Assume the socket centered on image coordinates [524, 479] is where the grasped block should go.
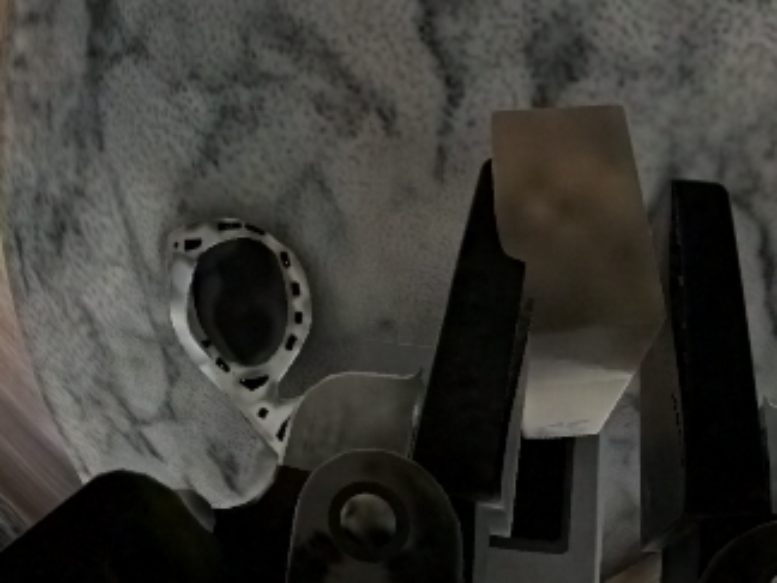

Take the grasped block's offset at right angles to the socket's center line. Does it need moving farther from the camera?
No.

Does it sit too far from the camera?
Yes.

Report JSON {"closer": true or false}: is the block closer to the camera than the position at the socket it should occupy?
{"closer": false}

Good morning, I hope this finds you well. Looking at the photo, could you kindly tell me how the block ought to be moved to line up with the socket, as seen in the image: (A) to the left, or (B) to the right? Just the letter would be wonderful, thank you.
A

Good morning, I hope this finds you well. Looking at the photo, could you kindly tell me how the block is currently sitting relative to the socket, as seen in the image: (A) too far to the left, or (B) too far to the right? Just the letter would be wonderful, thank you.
B

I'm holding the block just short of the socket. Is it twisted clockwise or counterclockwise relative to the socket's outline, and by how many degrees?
Counterclockwise, 10 degrees.

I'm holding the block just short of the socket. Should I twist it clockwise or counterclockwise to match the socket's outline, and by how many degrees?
Clockwise, 10 degrees.

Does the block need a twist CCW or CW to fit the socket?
It needs a 10° twist CW.

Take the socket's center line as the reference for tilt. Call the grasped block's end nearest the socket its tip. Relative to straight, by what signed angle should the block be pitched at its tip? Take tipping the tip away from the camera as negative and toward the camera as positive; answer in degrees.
+13°

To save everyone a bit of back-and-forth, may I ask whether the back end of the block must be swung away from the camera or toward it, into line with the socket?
Away

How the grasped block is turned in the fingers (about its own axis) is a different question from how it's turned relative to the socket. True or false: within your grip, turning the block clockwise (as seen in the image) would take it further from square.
False
